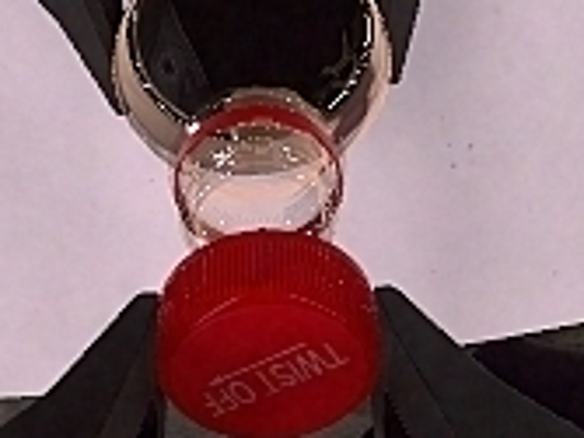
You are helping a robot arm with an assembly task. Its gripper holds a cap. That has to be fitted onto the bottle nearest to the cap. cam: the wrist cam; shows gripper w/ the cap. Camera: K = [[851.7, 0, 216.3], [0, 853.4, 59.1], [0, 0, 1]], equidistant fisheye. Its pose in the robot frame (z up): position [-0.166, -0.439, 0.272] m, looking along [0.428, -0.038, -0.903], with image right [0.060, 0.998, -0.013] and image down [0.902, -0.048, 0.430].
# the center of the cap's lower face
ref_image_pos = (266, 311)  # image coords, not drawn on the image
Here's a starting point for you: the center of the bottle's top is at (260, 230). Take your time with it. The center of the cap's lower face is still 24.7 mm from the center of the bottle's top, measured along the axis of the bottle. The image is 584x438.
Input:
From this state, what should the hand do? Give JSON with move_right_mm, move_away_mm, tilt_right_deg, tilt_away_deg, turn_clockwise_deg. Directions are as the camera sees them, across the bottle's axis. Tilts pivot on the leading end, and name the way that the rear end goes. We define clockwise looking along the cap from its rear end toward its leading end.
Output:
{"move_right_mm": -0.4, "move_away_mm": 4.4, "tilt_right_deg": 1, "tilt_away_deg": 0, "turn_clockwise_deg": 0}

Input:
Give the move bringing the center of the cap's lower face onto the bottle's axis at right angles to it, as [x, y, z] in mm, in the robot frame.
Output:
[4.4, -0.3, 0.0]

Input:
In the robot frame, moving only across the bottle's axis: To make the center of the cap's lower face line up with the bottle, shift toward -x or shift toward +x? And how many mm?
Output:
+x, 4.4 mm

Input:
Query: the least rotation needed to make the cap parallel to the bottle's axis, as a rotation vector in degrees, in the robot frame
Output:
[-1, 0, 0]
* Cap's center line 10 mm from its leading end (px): (268, 362)
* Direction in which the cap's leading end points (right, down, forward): [0.02, -0.43, 0.90]
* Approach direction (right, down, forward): [0.01, -0.43, 0.90]
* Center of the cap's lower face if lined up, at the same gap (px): (265, 334)
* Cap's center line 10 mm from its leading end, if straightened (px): (269, 362)
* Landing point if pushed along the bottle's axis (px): (261, 208)
